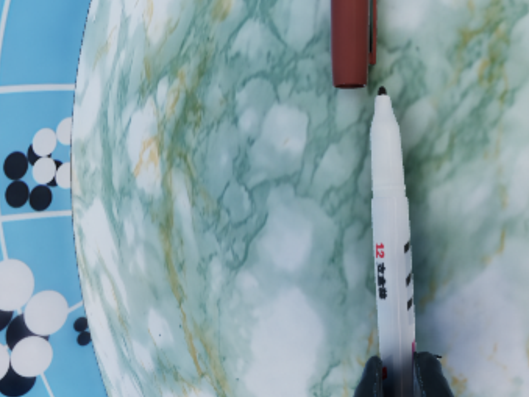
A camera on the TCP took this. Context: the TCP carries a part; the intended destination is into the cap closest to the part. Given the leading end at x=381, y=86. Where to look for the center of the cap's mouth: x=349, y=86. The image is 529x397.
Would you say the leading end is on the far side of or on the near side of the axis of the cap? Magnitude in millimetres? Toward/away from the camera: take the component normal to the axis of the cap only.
Can't tell exactly from this view: somewhere between 8.0 mm to the near side and 5.0 mm to the far side. A closer look or another angle would help.

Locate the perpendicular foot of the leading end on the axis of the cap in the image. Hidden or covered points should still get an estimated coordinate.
x=350, y=89

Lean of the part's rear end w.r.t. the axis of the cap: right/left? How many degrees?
right, 3°

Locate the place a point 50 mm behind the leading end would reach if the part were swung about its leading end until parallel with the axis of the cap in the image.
x=382, y=253

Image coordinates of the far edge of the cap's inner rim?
x=350, y=88

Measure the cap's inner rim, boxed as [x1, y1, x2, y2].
[334, 84, 365, 88]

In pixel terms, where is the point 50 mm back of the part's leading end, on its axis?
x=393, y=261

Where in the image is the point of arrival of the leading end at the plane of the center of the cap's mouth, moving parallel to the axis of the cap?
x=381, y=82

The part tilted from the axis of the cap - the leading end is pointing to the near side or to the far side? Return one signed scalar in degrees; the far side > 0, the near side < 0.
14
